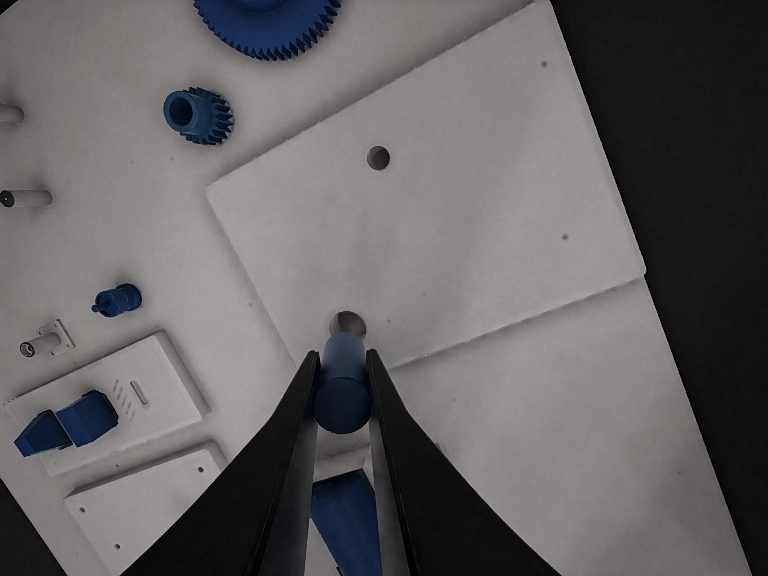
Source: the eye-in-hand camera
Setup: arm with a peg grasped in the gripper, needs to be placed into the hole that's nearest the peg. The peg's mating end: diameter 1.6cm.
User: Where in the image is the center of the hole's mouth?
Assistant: (347, 329)

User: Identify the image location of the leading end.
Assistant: (344, 352)

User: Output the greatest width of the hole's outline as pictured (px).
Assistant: 38 px

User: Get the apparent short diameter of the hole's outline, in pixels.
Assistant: 34 px

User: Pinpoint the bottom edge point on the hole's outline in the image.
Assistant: (348, 347)

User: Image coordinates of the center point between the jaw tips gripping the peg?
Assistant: (340, 356)

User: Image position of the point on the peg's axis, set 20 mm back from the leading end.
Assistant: (343, 369)

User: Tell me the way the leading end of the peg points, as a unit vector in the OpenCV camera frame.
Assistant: [-0.09, -0.14, 0.99]

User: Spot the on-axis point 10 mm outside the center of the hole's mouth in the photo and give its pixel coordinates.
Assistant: (341, 337)

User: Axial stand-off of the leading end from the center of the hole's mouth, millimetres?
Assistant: 24.4 mm

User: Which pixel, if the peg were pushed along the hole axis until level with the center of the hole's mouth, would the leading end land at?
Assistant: (358, 330)

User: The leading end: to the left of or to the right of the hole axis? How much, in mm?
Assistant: Right, 5.1 mm

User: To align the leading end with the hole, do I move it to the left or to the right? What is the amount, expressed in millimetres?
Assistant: Left, 5.1 mm

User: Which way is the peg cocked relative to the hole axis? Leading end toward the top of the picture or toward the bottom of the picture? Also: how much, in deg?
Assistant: Down, 6 deg

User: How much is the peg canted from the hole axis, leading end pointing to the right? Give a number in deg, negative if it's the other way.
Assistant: -15
